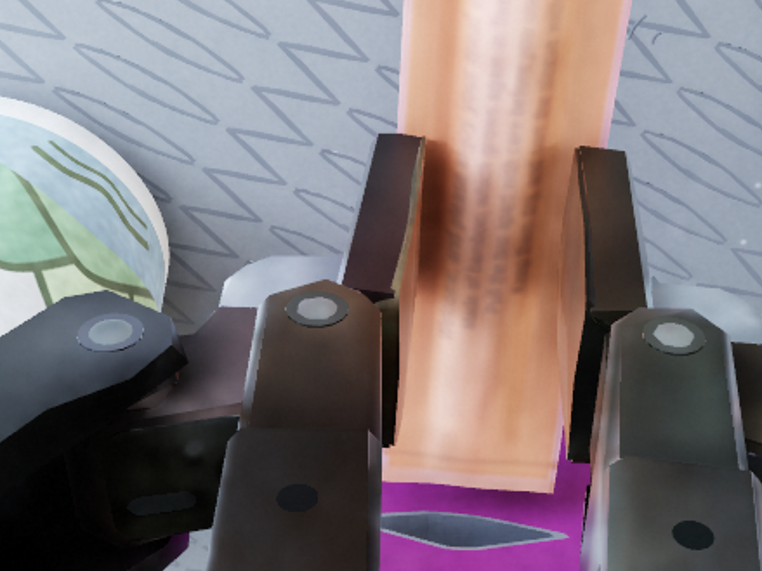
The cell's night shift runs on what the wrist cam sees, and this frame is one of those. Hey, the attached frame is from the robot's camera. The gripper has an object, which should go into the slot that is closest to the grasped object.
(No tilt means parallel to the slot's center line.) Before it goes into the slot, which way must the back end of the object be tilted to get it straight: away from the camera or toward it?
The back end must be tilted 2° toward the camera.
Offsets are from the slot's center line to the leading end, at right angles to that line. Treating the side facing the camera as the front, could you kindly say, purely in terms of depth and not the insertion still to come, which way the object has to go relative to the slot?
Toward the front
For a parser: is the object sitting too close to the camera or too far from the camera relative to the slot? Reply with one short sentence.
It is too far from the camera.
